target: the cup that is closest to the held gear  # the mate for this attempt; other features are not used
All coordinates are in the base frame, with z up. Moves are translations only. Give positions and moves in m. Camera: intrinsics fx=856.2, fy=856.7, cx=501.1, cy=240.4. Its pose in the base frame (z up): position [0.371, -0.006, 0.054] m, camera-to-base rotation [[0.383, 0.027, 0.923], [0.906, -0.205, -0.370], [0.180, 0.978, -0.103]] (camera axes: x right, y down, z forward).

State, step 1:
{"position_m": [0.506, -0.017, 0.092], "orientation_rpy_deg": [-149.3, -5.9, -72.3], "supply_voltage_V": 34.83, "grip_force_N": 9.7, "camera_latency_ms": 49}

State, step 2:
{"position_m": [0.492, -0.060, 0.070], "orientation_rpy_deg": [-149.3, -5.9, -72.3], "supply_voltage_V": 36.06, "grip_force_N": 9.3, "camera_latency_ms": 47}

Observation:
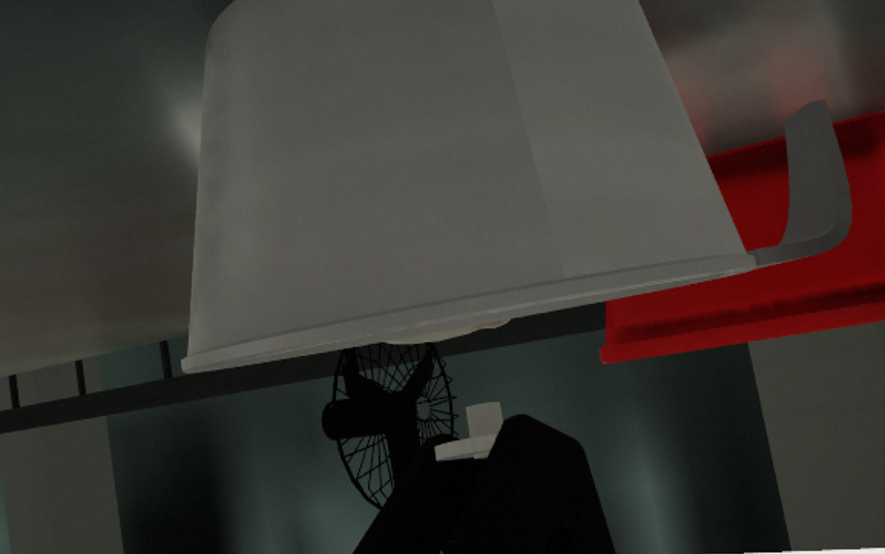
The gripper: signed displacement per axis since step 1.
[-0.014, -0.043, -0.022]

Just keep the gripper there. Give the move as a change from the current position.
[0.000, 0.000, 0.000]
